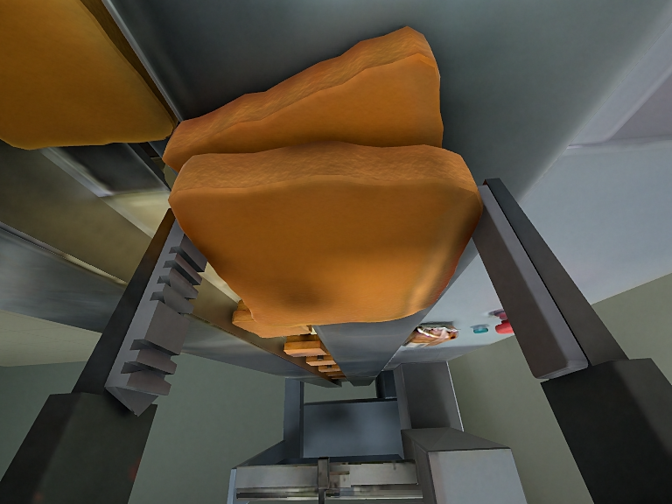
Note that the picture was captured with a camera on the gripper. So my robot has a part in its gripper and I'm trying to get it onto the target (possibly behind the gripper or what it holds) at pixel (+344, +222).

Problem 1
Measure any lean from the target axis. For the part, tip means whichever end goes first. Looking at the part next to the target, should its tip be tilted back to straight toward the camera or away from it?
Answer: Its tip should be tilted back toward the camera.

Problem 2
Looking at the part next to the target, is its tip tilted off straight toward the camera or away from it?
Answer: Its tip is tilted off away from the camera.

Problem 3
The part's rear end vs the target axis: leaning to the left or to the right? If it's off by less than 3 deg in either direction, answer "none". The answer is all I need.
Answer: none

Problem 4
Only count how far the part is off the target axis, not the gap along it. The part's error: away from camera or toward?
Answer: Away from the camera.

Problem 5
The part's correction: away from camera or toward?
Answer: Toward the camera.
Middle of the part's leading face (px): [338, 250]
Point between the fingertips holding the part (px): [331, 211]
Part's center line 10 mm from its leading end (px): [339, 274]
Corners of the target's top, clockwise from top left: [153, 158], [452, 36], [447, 257], [309, 283]
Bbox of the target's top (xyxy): [153, 36, 452, 283]
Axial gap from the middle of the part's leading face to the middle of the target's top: 5.8 mm
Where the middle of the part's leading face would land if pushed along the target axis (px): [337, 237]
